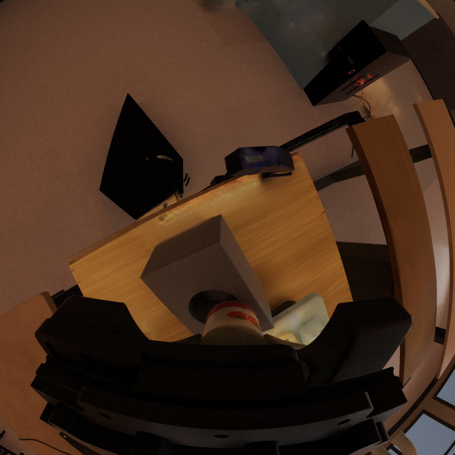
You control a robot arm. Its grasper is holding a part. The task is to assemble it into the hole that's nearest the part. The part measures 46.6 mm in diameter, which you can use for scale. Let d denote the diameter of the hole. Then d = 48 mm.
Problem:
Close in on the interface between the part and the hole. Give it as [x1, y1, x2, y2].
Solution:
[140, 250, 290, 400]
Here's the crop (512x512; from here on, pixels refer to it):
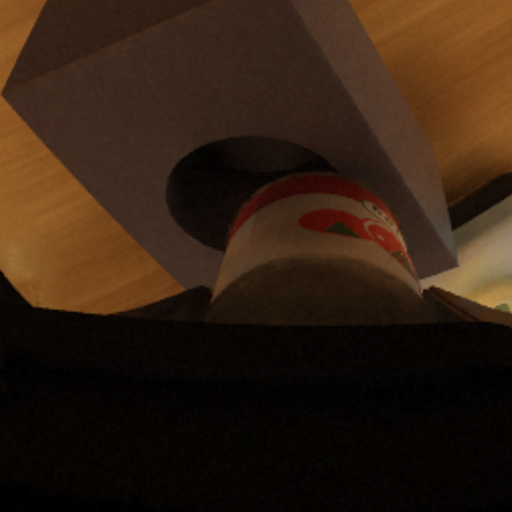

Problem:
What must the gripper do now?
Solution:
Tilt the part's tail end 30° away from the camera, pivoting on its leading end. Move the part 15.5 mm left and 5.8 mm towards the camera. Then guide it straight in.
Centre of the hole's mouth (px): (255, 201)
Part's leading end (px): (315, 256)
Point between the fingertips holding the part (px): (312, 304)
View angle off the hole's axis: 48°
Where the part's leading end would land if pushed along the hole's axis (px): (314, 216)
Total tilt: 30°
